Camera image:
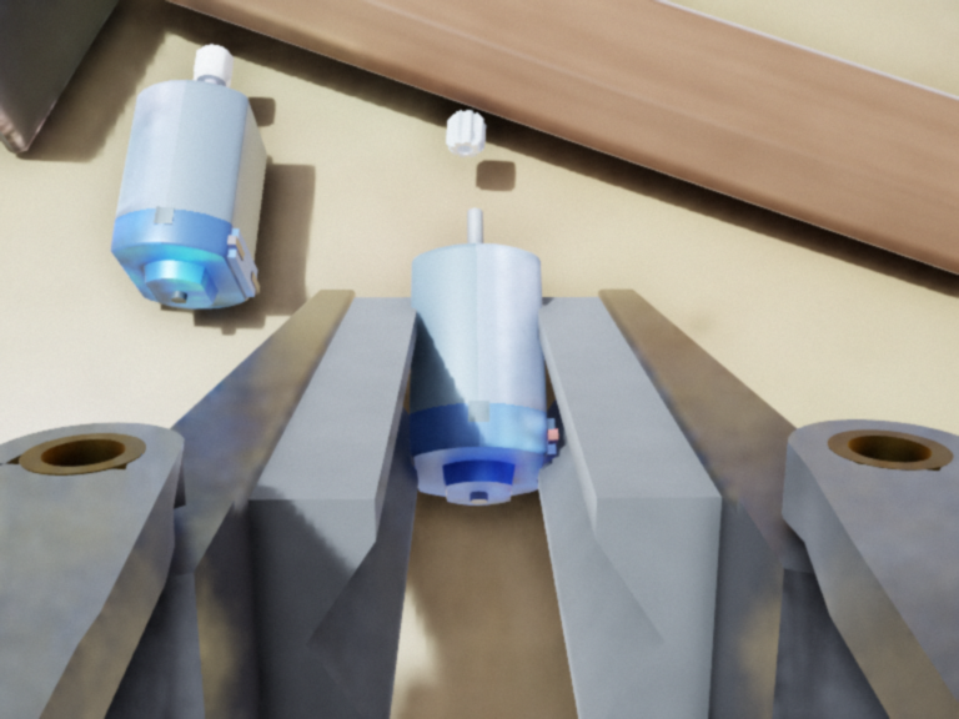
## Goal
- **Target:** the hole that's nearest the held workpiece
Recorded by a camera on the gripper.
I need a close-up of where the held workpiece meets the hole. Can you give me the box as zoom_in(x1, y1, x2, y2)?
zoom_in(310, 0, 770, 460)
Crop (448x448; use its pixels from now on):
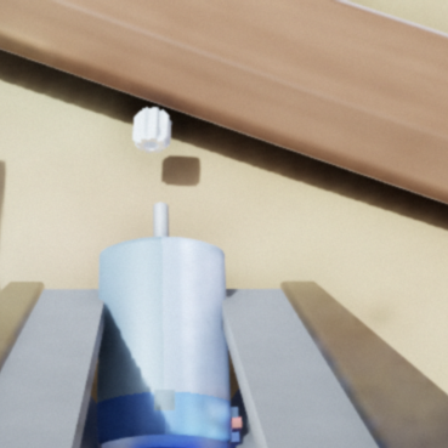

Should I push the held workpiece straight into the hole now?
No. Tilt the held workpiece's tail end 4° to the left and 2° further from the camera, pivoting on its leading end. Shift the held workpiece 1.8 mm to the left and 8.7 mm further from the camera. Then push it straight in.

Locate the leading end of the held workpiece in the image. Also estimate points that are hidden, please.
[160, 204]

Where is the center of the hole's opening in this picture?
[151, 145]

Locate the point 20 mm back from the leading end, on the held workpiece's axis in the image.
[162, 350]

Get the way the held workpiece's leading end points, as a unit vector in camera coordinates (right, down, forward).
[-0.01, -0.92, 0.40]

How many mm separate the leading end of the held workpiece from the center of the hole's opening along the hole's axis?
14.2 mm

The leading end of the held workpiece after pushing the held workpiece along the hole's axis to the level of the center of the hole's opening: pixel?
[166, 109]
